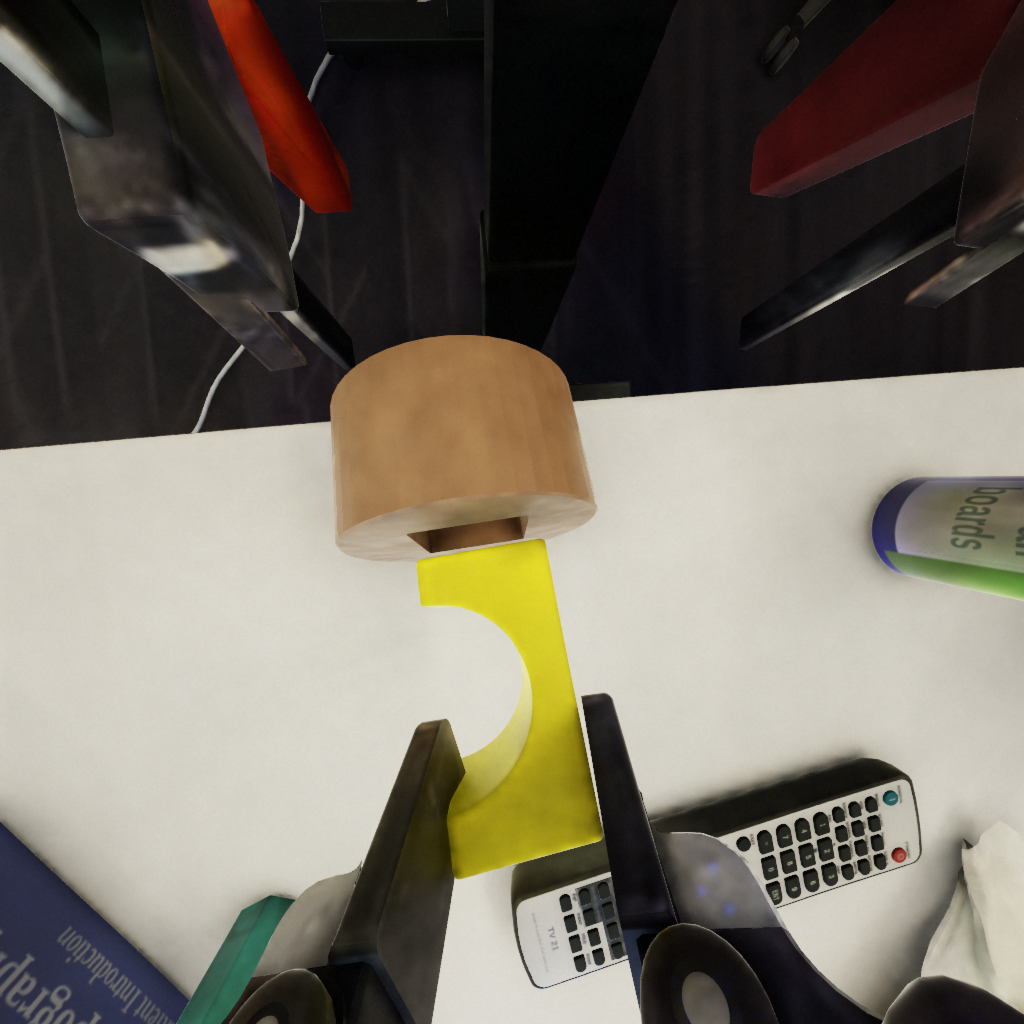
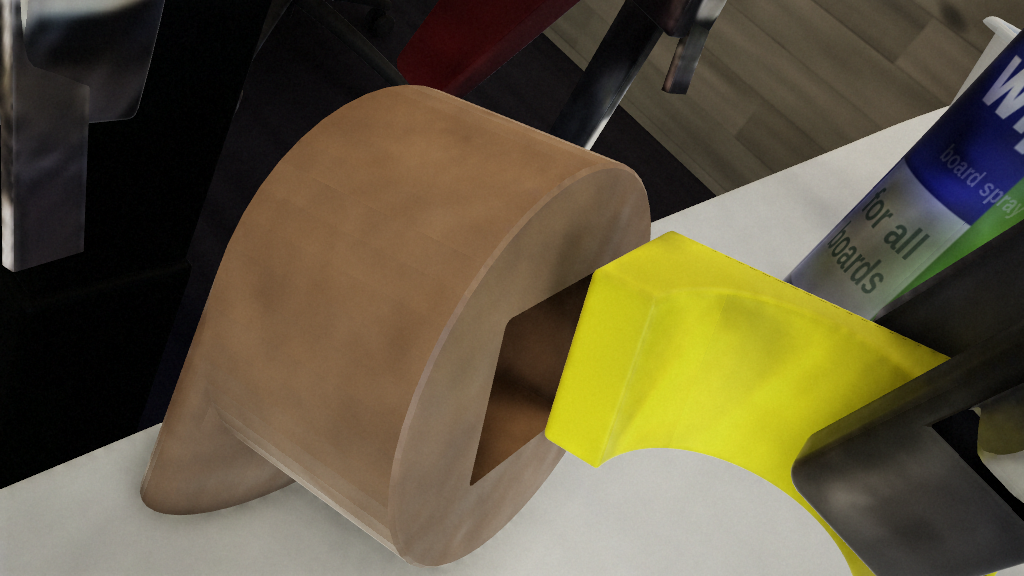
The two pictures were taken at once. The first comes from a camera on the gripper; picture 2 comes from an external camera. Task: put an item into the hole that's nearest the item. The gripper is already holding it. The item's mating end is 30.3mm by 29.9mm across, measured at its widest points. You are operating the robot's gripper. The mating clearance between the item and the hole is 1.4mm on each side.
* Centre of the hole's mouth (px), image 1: (473, 536)
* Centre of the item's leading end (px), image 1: (482, 556)
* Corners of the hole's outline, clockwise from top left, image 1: (405, 533), (530, 514), (523, 538), (430, 553)
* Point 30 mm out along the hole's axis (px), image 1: (488, 639)
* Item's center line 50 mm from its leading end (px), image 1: (516, 769)
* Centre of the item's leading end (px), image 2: (607, 327)
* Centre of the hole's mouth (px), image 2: (541, 372)
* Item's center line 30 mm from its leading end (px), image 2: (782, 416)
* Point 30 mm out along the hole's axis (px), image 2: (699, 459)
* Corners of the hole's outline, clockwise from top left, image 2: (506, 320), (610, 262), (567, 411), (467, 490)
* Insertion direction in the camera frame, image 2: [-0.81, -0.41, 0.43]
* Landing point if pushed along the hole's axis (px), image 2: (564, 306)
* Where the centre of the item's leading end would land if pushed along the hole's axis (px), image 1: (477, 526)
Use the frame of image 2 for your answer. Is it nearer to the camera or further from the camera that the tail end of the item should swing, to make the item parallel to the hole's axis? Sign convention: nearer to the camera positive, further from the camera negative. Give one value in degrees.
1.2
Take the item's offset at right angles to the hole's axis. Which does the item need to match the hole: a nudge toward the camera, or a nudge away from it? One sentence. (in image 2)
It needs a nudge away from the camera.
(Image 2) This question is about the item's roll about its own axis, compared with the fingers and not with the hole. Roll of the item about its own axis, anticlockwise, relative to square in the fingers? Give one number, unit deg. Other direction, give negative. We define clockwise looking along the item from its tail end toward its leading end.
-12.7
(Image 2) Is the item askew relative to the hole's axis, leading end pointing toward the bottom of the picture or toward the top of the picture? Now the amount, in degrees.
0.0 deg
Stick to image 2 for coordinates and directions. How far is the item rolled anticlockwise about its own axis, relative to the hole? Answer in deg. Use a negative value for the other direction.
-2.6
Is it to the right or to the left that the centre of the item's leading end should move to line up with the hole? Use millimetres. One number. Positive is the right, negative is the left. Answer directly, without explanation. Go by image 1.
-2
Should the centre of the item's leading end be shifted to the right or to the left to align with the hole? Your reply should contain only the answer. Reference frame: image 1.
Left
